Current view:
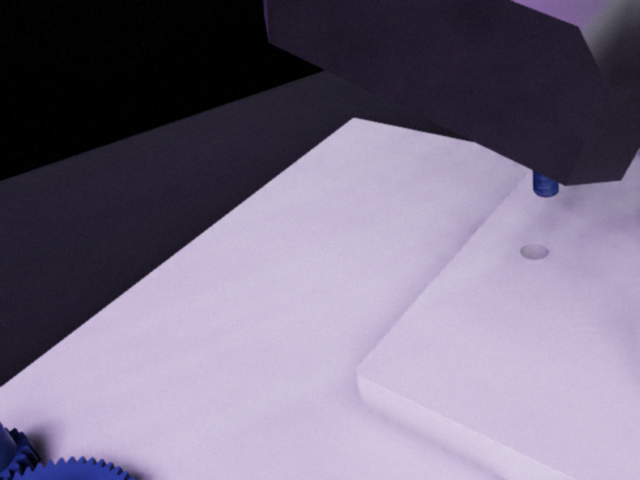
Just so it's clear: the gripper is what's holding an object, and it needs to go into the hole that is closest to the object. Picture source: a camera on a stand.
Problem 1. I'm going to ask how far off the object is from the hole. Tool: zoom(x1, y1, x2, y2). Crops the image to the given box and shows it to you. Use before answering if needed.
zoom(470, 150, 610, 290)
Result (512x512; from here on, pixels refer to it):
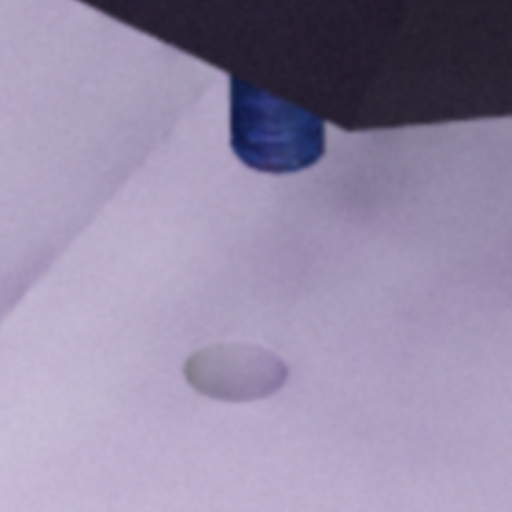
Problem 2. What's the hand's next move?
Tilt the object's rear end 2 degrees to the right and 6 degrees further from the camera, pivoting on its leading end. Shift the object 2.8 mm to the left and 7.1 mm nearer to the camera. Then push it straight in.
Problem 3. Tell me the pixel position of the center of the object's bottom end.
[277, 146]
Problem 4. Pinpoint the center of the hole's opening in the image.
[235, 369]
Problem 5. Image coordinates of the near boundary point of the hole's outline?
[233, 400]
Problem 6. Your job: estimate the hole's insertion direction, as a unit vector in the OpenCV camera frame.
[0.16, 0.79, 0.59]
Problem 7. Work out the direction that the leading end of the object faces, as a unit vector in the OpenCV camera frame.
[0.23, 0.73, 0.65]
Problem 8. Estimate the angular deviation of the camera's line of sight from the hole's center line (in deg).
51 degrees
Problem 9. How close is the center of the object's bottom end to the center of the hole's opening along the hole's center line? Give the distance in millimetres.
19.8 mm
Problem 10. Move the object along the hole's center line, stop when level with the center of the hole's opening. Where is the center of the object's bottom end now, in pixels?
[269, 323]
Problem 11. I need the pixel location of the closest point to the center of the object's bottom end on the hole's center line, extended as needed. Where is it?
[241, 191]
